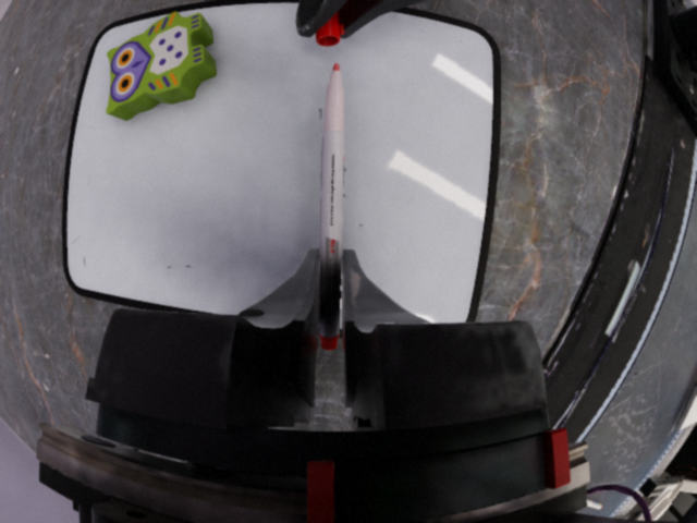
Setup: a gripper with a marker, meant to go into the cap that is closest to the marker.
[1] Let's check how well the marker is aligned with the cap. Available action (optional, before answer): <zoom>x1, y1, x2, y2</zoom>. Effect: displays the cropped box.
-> <zoom>260, 10, 380, 130</zoom>
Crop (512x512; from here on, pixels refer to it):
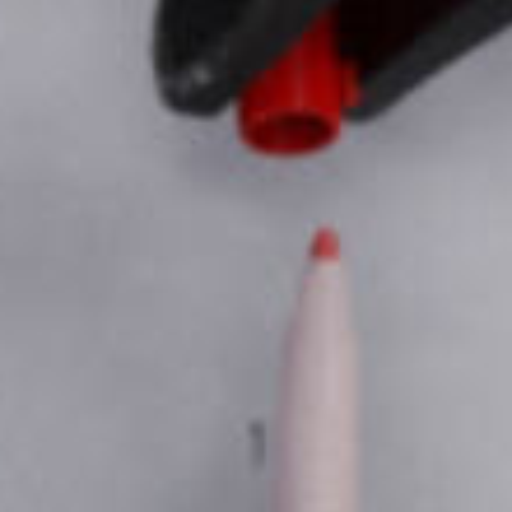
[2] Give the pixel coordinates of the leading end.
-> (326, 229)
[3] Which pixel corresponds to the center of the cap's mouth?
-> (290, 133)
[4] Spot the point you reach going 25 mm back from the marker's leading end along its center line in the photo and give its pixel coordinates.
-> (317, 452)
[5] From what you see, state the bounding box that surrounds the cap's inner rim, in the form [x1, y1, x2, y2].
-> [247, 112, 334, 153]
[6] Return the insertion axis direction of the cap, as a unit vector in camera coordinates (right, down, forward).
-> [-0.08, -0.98, -0.18]
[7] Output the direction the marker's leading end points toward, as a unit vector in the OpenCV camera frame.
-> [0.03, -0.97, -0.25]
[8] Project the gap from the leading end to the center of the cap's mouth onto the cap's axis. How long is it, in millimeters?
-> 10.2 mm
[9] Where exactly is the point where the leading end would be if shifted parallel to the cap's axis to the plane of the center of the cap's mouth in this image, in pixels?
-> (319, 149)
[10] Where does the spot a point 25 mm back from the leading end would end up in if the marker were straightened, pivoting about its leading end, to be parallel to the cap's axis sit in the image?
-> (343, 447)
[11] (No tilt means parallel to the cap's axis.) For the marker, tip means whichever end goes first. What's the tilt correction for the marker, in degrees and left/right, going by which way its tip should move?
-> 6.2° left
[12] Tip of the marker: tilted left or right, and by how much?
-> Right by 6.2°
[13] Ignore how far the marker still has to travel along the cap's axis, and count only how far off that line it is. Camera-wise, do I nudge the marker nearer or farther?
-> nearer
